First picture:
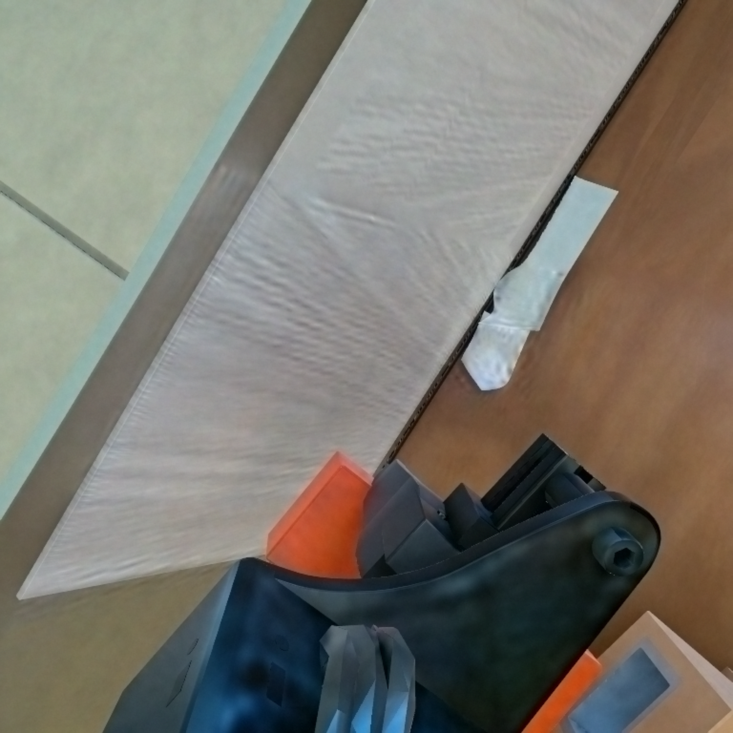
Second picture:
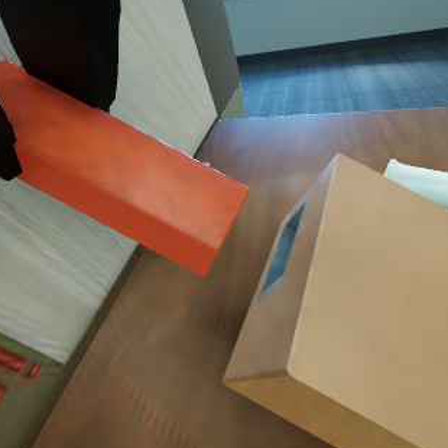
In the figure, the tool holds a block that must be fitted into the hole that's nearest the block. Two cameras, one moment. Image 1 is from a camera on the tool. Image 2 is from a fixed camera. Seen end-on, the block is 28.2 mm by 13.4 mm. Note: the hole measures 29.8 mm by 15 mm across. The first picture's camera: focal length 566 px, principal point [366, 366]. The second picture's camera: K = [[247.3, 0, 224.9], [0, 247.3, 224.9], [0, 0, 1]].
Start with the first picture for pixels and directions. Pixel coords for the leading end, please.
[557, 692]

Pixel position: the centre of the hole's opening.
[616, 701]

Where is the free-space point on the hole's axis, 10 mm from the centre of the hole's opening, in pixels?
[591, 681]

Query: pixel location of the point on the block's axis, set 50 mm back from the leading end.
[417, 587]

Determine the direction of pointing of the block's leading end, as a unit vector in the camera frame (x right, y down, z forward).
[0.76, 0.63, 0.17]

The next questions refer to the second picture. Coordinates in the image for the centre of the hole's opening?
[284, 245]

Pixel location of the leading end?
[229, 230]

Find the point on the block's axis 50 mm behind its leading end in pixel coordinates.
[78, 150]

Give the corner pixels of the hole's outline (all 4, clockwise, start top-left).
[305, 200], [283, 274], [260, 293], [285, 225]

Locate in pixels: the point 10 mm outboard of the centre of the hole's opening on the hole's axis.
[256, 230]

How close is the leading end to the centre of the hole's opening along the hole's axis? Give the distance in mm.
18 mm

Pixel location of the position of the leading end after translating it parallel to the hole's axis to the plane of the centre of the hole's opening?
[282, 259]

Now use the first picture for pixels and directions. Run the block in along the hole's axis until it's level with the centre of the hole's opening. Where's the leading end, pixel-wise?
[602, 728]

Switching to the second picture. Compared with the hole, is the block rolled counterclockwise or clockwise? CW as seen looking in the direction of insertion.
Counterclockwise

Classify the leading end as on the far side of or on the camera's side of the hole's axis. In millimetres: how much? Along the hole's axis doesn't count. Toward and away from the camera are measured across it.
Camera's side, 7 mm

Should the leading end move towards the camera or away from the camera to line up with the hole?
Away

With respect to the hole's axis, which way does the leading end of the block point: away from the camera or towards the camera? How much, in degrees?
Away, 1.2°

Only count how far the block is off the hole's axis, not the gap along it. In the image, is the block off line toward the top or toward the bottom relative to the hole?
Toward the bottom

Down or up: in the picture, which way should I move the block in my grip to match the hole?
up

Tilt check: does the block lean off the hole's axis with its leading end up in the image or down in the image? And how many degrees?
Up, 0.5°

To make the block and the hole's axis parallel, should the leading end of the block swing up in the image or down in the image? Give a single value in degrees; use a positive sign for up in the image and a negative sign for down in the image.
-0.5

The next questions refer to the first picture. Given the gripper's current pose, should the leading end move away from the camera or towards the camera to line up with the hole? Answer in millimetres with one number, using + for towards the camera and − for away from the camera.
0
